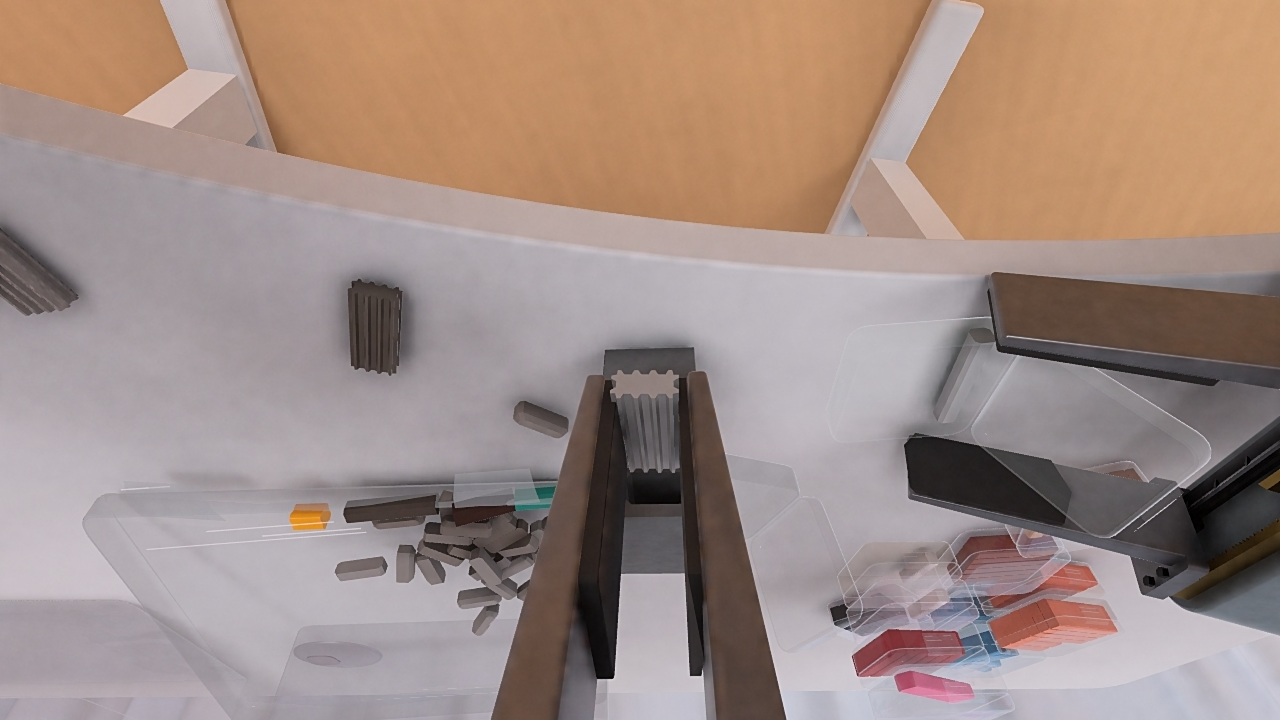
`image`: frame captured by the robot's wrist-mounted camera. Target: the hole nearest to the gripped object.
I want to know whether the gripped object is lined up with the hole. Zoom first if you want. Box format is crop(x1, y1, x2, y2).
crop(500, 290, 770, 560)
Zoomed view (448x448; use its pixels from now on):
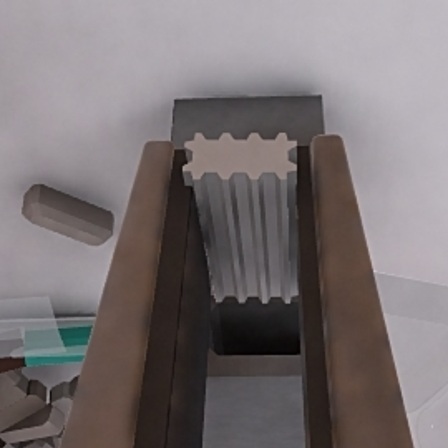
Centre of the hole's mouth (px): (259, 328)
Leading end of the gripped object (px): (253, 282)
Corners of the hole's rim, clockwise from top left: (209, 303), (309, 301), (312, 354), (207, 356)
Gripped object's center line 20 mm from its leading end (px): (246, 219)
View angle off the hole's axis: 30.0 degrees
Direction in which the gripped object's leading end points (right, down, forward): [0.06, 0.59, 0.81]
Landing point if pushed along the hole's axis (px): (256, 328)

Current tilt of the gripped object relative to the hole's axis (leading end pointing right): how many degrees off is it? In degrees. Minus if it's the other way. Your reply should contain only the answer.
1.0

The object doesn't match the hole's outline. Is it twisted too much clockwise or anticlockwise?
clockwise

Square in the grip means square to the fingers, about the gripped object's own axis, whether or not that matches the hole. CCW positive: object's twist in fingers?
-2.4°

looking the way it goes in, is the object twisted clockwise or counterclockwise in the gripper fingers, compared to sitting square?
clockwise

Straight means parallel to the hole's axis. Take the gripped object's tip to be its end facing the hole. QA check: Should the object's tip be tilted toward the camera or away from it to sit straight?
The tip should be tilted 7.1° toward the camera.

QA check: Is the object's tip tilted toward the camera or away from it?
The tip is tilted 7.1° away from the camera.
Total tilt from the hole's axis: 7.2 degrees
